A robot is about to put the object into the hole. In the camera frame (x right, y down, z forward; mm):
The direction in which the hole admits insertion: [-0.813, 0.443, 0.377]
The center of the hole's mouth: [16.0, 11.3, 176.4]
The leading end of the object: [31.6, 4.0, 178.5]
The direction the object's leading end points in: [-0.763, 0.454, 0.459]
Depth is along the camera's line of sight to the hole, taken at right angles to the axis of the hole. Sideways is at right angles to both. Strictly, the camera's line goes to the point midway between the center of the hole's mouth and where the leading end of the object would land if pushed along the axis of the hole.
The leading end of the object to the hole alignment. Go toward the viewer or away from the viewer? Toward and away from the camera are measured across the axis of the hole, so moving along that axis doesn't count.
toward
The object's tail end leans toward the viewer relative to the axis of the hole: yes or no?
yes
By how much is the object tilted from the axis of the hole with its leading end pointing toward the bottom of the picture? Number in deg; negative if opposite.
1.4
